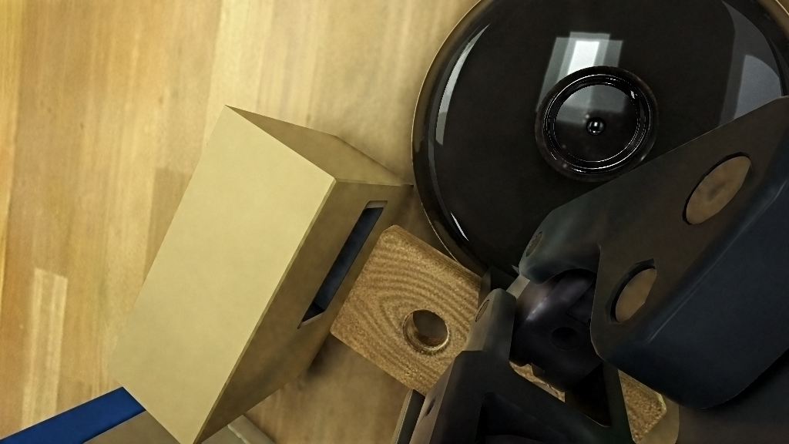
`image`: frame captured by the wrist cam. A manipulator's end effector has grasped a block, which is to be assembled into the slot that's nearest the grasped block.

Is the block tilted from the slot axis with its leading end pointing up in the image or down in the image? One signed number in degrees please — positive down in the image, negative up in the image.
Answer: 3

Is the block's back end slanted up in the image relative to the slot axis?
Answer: Yes

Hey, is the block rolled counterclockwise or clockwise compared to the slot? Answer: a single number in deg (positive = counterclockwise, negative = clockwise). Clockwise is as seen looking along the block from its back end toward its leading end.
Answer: 6

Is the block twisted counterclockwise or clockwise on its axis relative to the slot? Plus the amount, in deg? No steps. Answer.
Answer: Counterclockwise, 6°

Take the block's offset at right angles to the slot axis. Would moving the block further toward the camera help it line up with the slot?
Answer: No

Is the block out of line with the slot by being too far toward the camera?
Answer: Yes

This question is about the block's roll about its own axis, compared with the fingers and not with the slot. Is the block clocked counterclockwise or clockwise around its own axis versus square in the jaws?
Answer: Counterclockwise

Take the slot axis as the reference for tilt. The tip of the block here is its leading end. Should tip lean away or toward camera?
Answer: away
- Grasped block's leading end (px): (360, 278)
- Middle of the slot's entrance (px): (343, 264)
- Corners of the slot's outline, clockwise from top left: (365, 208), (384, 207), (324, 311), (301, 323)
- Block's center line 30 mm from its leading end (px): (441, 331)
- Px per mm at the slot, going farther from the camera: 0.9
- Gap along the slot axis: 10.8 mm
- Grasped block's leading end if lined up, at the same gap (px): (367, 282)
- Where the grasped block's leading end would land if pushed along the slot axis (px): (334, 258)
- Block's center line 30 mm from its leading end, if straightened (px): (439, 335)
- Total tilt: 6°
